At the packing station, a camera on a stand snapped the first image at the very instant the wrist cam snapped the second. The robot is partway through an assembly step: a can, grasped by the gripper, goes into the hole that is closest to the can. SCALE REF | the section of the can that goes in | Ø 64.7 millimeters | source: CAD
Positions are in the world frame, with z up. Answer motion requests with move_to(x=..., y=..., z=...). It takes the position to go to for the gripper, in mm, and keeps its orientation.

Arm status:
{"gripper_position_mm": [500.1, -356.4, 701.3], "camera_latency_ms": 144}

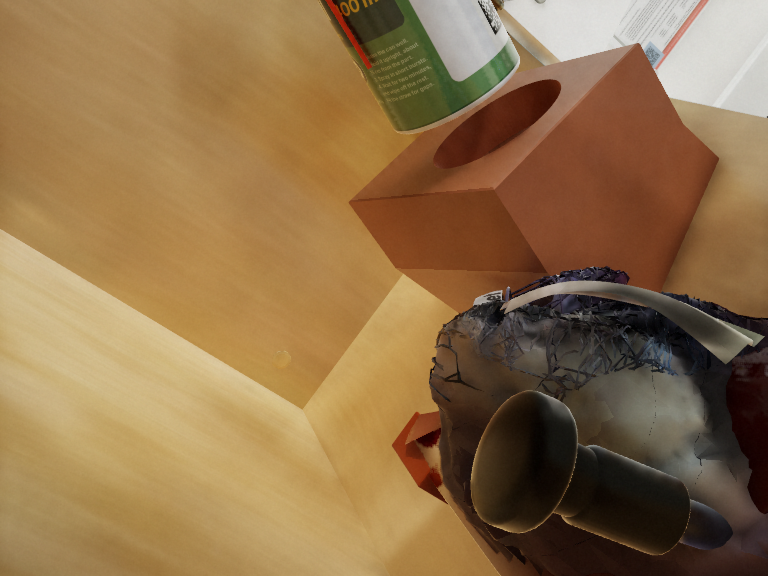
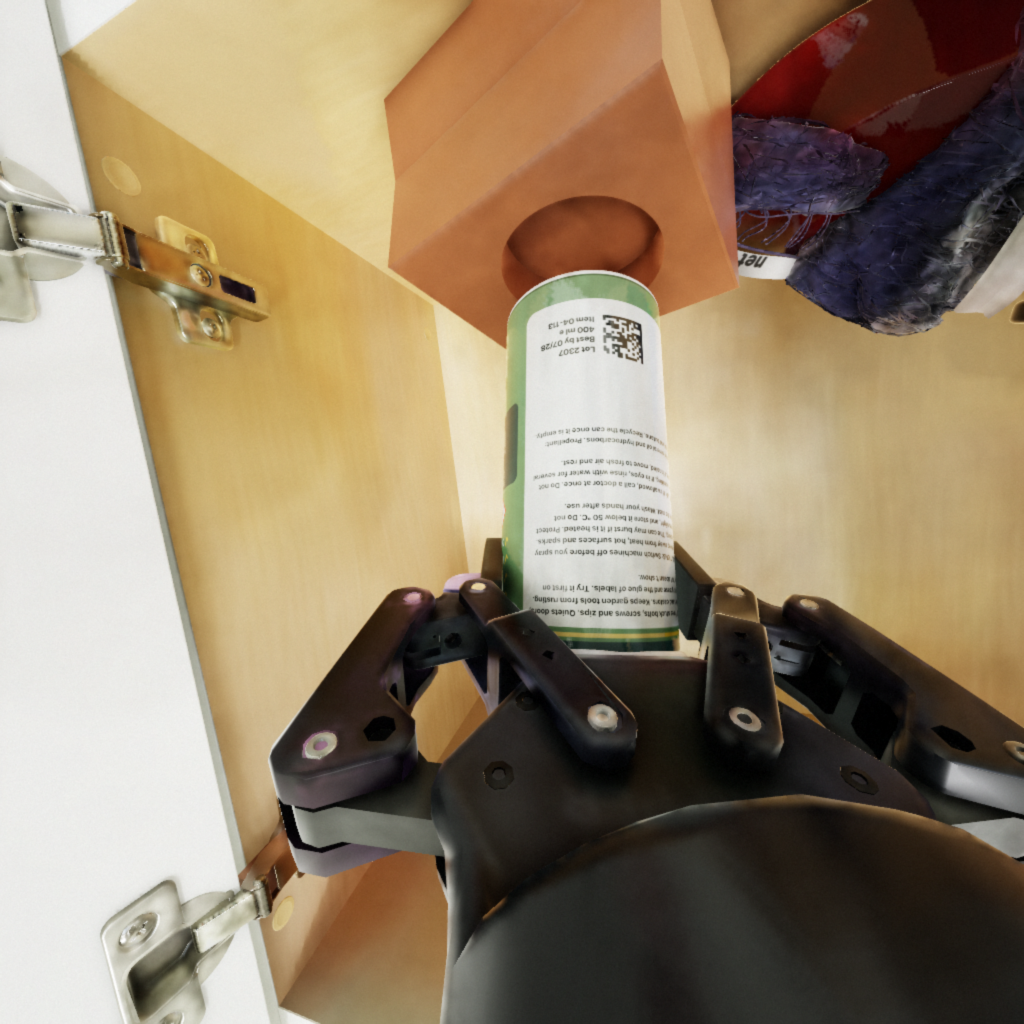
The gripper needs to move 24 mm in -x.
move_to(x=476.1, y=-356.4, z=701.3)
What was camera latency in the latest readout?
144 ms
